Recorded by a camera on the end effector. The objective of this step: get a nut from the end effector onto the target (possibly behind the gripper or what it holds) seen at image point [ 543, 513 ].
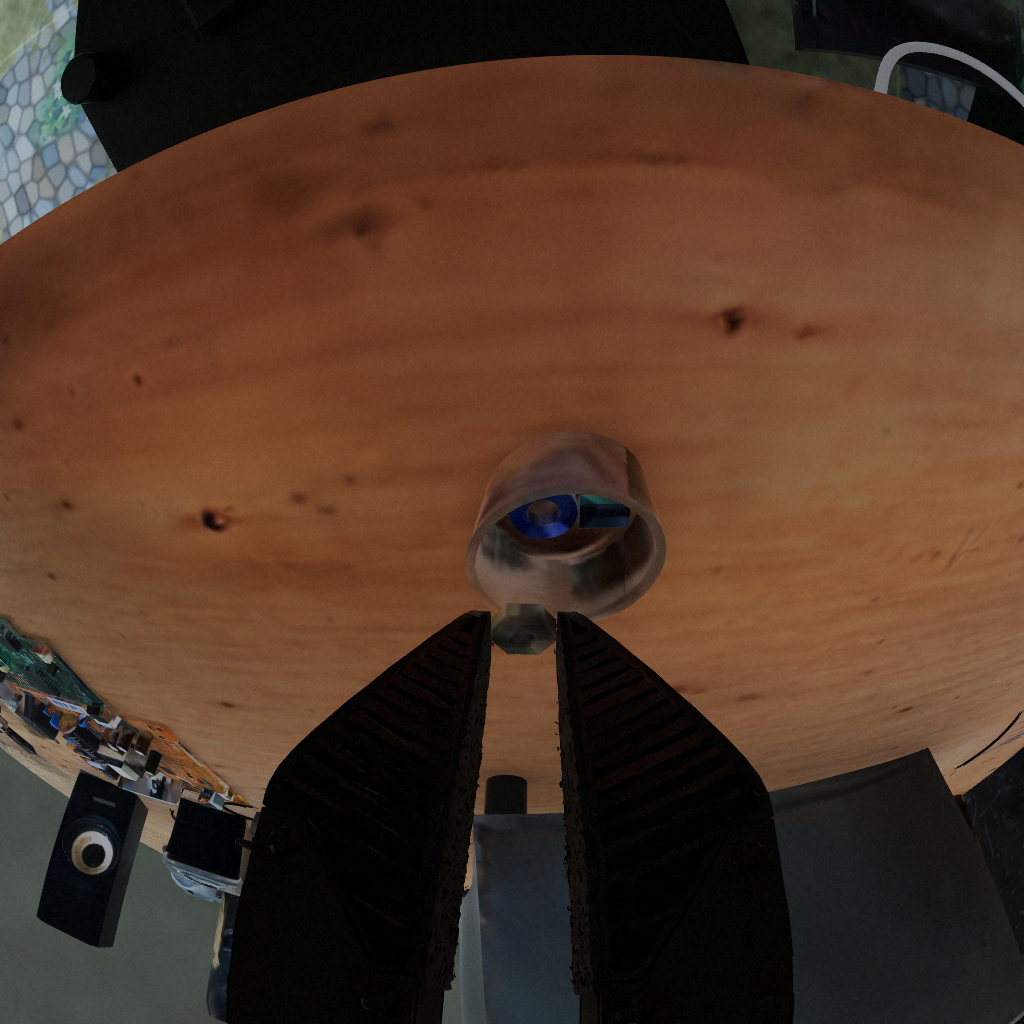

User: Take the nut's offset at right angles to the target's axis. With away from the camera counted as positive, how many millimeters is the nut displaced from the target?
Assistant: 5.3 mm
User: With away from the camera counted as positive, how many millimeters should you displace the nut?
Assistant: -5.3 mm
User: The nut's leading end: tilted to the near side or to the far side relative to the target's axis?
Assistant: near side
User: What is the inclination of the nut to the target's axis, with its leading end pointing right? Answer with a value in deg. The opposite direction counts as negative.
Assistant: 1
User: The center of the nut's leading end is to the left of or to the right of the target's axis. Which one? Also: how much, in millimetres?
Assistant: left, 4.7 mm
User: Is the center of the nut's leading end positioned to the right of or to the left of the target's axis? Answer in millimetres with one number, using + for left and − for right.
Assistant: 4.7
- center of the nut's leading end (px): (523, 619)
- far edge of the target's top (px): (543, 539)
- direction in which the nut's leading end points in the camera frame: [0.04, -0.71, 0.71]
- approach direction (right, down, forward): [0.02, -0.64, 0.77]
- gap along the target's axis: 26.7 mm
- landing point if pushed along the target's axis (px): (523, 531)
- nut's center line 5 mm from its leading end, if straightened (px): (523, 639)
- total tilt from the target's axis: 5 deg
